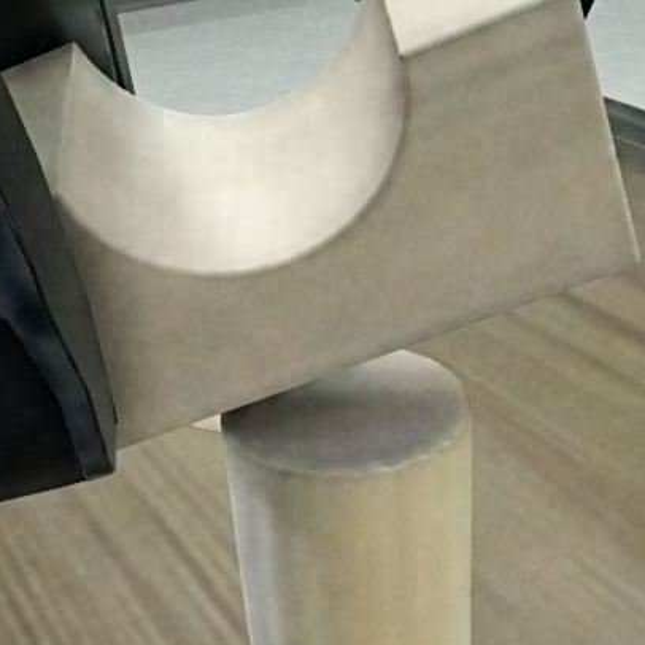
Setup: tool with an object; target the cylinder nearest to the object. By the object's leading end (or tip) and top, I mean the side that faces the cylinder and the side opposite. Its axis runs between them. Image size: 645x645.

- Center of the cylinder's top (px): (344, 399)
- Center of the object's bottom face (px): (332, 283)
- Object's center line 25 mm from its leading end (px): (236, 85)
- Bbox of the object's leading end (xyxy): [73, 113, 643, 467]
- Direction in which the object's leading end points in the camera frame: [0.32, 0.60, 0.73]
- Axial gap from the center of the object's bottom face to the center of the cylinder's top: 14.9 mm
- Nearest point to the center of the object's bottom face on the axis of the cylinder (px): (334, 281)
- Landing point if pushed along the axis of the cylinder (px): (342, 401)
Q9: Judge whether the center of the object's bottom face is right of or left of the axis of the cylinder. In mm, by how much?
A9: Left, 0.3 mm
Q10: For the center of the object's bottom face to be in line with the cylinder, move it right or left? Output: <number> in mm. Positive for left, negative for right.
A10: -0.3
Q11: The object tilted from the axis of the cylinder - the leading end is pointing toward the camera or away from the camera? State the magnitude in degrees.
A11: Away, 13°
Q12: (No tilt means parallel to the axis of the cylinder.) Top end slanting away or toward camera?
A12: toward
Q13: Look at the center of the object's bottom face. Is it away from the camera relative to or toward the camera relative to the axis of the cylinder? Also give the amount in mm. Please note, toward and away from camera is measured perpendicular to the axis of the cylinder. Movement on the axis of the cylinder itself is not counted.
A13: Toward, 0.6 mm
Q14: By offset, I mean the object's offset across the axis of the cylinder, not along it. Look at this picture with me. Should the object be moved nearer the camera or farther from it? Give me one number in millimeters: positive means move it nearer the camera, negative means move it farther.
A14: -0.6 mm
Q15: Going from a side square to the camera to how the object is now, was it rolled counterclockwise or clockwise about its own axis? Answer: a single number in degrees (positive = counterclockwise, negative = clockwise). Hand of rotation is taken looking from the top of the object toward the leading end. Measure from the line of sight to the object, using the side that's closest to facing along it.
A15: -10
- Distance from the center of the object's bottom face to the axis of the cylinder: 0.7 mm
